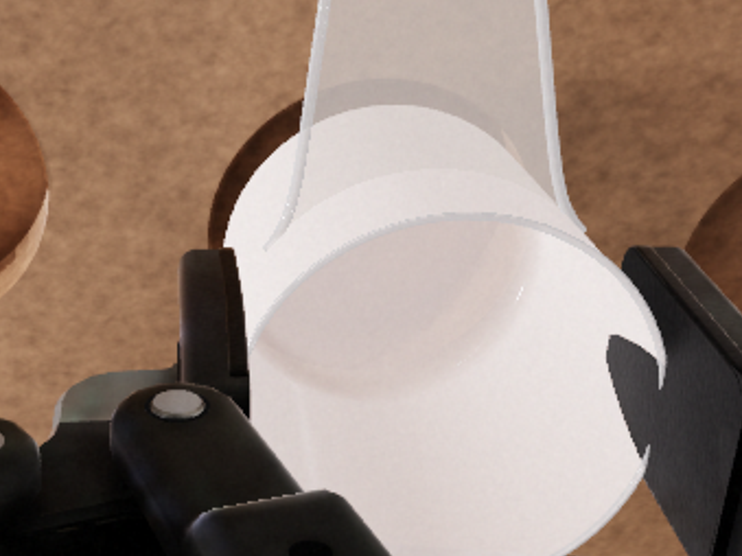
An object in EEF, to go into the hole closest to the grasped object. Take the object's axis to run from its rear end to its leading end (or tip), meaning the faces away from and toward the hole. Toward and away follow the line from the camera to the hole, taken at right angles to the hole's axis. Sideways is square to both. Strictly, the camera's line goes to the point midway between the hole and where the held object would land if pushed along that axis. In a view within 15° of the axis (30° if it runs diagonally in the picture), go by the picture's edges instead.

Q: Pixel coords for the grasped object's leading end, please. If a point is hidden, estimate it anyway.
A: [378, 251]
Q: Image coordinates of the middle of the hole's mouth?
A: [368, 232]
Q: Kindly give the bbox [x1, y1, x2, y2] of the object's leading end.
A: [226, 103, 532, 386]
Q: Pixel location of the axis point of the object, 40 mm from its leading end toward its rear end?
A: [432, 384]
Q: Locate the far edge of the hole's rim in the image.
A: [415, 358]
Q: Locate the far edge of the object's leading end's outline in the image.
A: [424, 376]
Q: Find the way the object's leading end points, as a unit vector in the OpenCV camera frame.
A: [0.01, -0.45, 0.89]
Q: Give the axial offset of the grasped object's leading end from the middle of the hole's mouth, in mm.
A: 6.1 mm
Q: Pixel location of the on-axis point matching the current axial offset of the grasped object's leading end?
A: [376, 252]
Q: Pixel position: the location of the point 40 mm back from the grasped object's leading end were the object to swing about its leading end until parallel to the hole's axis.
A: [437, 409]
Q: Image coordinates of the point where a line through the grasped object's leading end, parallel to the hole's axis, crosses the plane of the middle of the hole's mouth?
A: [371, 232]
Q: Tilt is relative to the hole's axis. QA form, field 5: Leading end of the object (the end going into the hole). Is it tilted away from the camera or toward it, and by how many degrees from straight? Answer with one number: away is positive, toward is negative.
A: 5°
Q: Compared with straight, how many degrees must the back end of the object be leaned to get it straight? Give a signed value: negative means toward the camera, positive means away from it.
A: +5°
